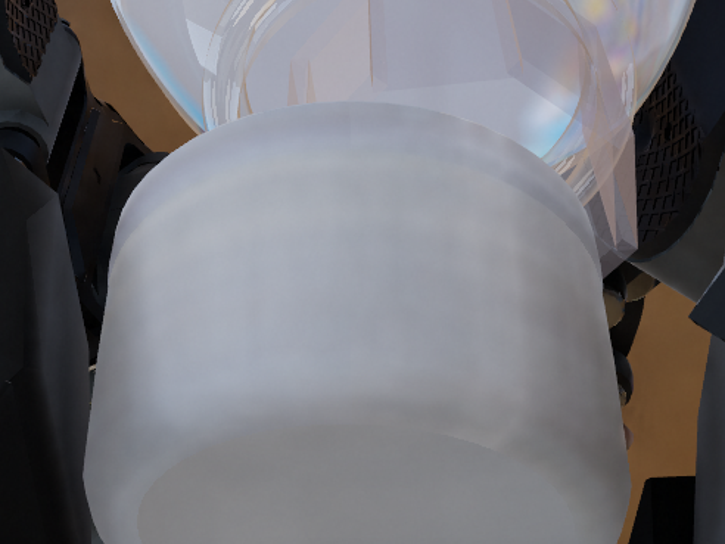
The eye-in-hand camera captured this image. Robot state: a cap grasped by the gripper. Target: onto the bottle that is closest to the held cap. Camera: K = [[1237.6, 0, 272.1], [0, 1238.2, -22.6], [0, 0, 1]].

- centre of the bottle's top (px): (462, 209)
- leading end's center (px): (352, 262)
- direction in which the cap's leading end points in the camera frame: [0.04, -0.65, 0.76]
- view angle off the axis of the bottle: 39°
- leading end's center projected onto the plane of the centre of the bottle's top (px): (351, 204)
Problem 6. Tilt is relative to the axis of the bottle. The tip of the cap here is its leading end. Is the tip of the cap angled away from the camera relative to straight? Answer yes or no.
no
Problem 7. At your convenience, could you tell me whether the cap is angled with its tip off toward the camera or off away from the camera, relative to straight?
Toward
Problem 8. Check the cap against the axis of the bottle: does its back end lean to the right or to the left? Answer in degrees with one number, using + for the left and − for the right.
1
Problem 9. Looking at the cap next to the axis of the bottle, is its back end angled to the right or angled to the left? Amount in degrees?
left, 1°
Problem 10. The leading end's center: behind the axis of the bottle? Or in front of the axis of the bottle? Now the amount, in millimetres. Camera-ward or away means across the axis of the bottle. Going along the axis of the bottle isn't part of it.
in front, 0.9 mm
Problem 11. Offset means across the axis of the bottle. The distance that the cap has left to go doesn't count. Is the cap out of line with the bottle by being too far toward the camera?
Yes
